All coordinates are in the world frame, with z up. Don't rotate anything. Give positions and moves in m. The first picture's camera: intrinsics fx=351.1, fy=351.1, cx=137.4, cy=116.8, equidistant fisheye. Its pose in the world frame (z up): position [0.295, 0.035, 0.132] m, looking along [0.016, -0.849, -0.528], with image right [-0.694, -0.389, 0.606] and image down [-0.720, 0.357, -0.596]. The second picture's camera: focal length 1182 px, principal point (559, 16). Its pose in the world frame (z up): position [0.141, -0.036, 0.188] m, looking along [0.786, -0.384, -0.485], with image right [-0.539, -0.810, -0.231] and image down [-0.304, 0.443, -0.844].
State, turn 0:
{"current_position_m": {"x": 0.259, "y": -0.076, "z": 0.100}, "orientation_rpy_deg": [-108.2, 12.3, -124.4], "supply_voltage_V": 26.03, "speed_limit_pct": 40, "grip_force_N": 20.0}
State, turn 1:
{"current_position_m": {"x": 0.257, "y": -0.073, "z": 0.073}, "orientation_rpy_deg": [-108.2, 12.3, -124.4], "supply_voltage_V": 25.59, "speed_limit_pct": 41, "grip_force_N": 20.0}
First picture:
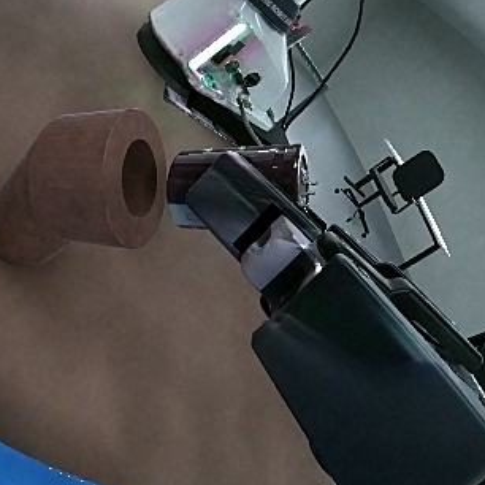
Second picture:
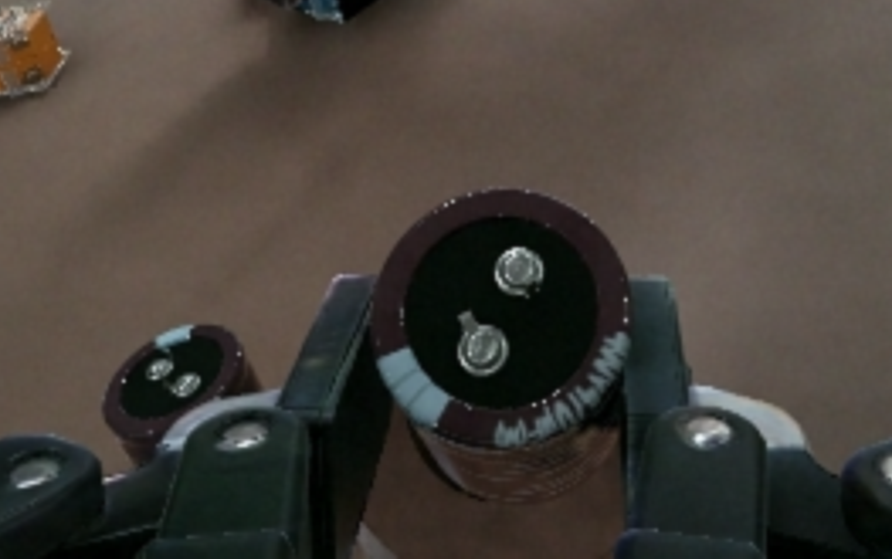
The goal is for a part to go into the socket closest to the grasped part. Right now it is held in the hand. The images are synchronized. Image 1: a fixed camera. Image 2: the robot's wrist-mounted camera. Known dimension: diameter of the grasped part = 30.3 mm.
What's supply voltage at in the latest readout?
25.59 V
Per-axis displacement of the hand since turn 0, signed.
{"x": -0.002, "y": 0.003, "z": -0.027}
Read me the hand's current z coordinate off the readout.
0.073 m
